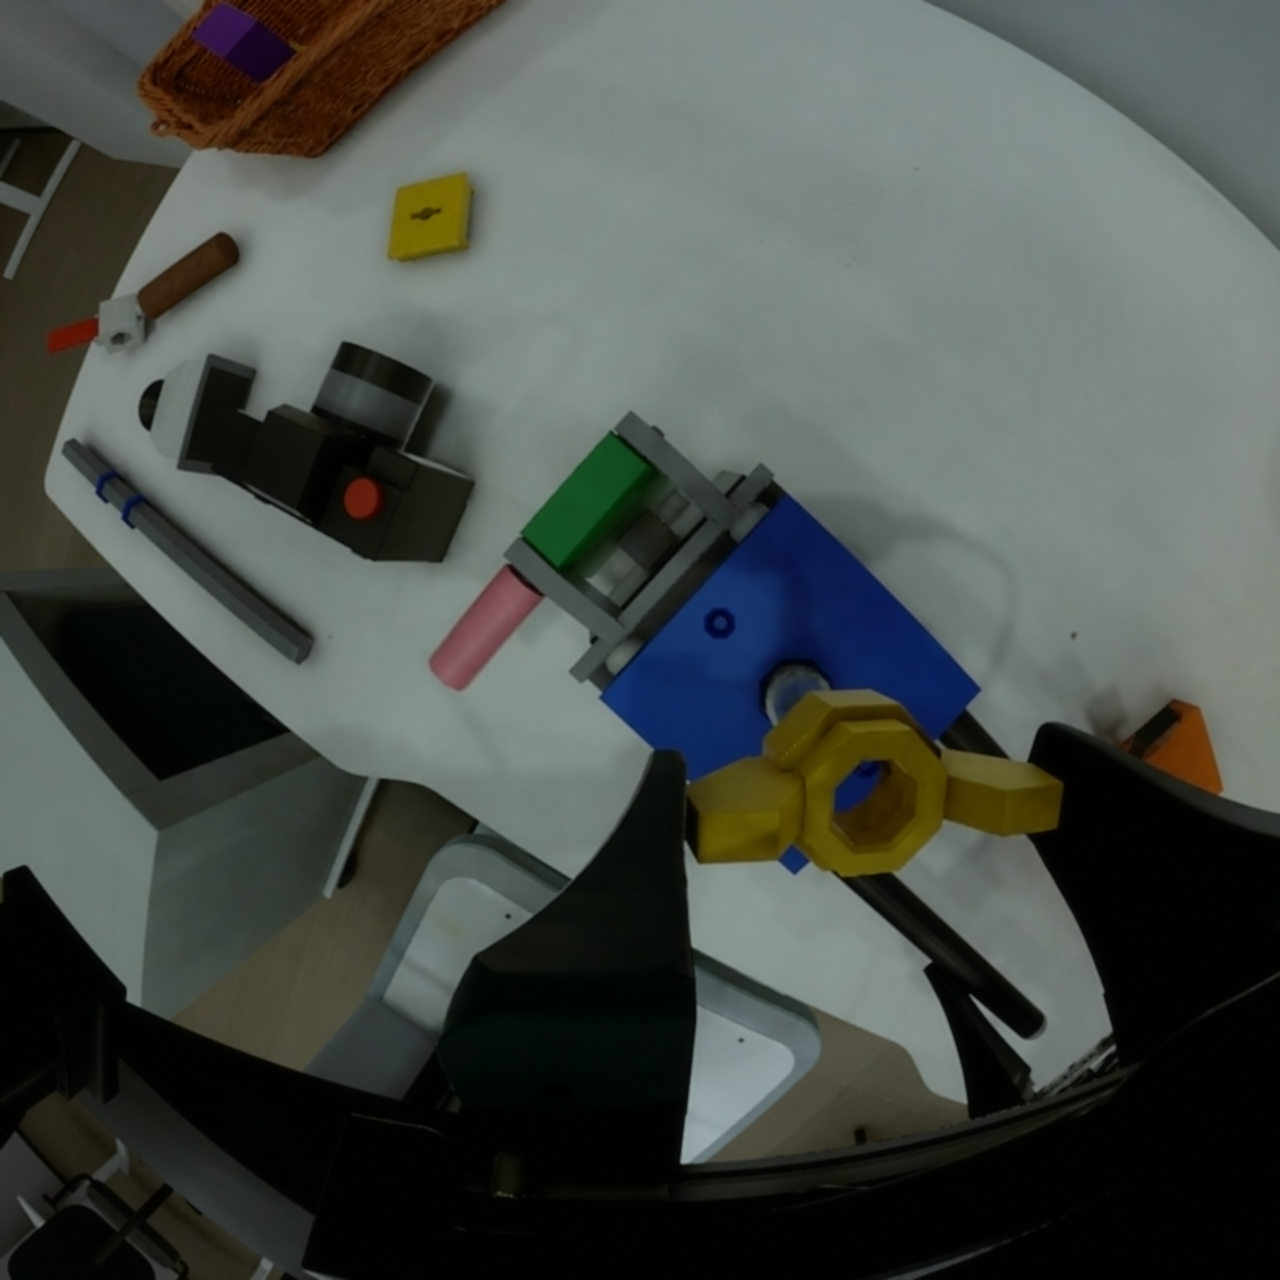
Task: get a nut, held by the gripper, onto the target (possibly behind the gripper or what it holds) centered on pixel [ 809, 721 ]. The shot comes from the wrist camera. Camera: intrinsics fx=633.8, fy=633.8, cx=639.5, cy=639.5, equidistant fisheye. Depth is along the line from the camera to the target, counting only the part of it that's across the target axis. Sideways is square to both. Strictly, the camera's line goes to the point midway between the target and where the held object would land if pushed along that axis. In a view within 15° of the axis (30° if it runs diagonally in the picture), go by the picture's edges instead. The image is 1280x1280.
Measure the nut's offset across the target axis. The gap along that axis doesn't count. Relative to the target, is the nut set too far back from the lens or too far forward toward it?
Too far back from the lens, 5.0 mm.
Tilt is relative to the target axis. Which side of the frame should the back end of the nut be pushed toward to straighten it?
Left
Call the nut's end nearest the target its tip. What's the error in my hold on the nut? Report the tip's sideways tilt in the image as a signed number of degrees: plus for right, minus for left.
-8°
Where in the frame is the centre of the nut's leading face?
[836, 765]
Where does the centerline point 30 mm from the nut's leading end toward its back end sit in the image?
[884, 811]
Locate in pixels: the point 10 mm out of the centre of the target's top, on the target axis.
[814, 731]
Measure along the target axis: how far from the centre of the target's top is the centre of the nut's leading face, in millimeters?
25.6 mm
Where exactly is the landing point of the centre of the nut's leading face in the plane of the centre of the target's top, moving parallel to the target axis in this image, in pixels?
[820, 736]
